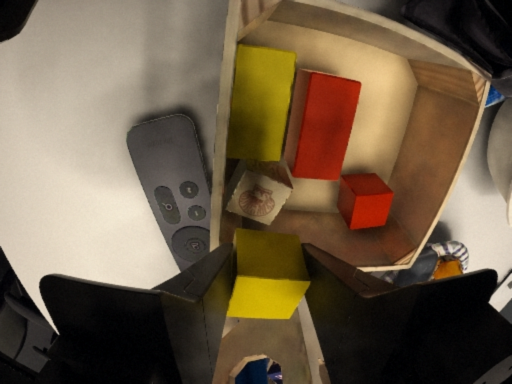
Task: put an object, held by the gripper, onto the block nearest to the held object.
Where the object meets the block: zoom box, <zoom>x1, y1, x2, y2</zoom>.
<zoom>160, 150, 360, 350</zoom>
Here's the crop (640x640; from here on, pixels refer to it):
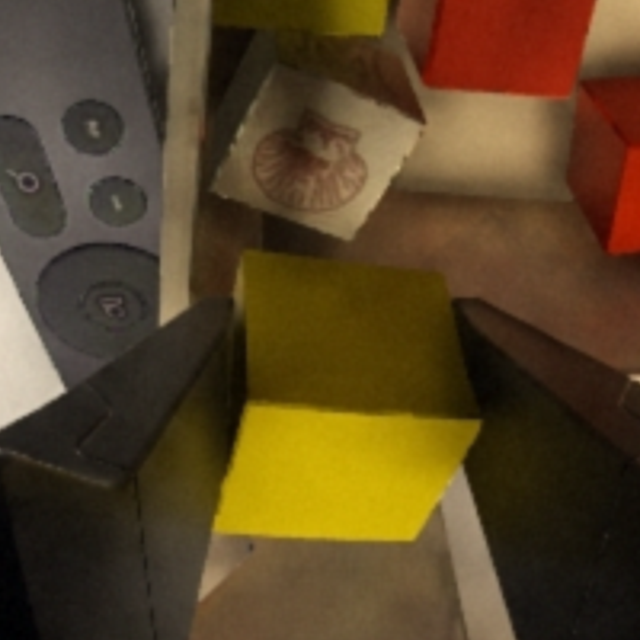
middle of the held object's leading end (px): (322,332)
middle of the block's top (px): (317,158)
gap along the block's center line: 33.7 mm
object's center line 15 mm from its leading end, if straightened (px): (331,409)
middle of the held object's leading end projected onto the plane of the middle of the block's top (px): (308,201)
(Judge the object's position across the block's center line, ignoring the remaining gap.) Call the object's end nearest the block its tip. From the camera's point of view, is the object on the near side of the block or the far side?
The far side.
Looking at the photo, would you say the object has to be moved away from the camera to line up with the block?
No
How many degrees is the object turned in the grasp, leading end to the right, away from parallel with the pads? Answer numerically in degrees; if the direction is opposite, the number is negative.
-3
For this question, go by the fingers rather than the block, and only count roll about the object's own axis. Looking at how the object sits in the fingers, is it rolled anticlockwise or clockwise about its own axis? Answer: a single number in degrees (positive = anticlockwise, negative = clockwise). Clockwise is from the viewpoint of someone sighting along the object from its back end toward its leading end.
-11
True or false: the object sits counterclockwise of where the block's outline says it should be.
True.
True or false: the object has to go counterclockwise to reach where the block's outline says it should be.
False.
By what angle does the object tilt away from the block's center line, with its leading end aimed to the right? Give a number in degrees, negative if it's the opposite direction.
-1
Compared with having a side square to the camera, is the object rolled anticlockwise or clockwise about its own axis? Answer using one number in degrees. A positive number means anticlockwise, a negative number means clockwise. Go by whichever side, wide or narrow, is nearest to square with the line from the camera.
-18
